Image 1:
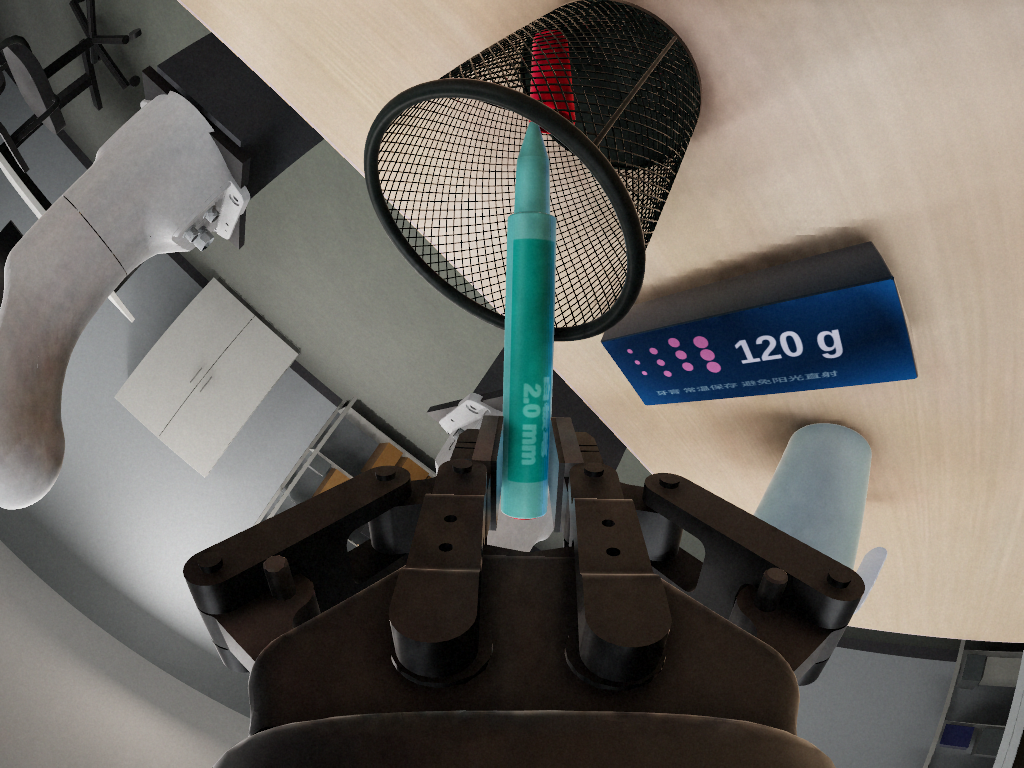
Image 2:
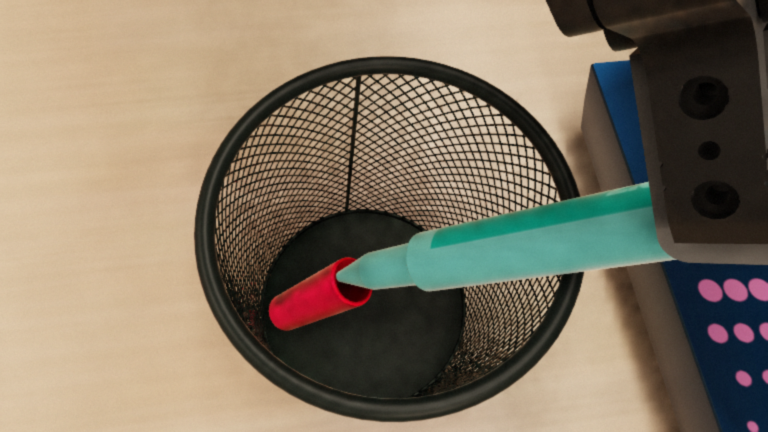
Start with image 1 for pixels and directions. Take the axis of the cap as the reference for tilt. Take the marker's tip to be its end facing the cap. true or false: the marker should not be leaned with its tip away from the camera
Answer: false
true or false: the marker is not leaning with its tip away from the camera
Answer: true
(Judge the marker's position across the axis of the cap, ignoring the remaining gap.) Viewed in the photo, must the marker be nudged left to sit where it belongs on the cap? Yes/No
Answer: No
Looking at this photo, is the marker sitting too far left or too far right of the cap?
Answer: It's sitting too far left.
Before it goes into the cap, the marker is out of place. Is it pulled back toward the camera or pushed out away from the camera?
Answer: Pulled back
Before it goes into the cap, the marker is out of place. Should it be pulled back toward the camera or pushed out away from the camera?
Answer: Pushed out
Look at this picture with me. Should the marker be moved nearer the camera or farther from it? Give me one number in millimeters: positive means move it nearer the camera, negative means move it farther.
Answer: -5 mm
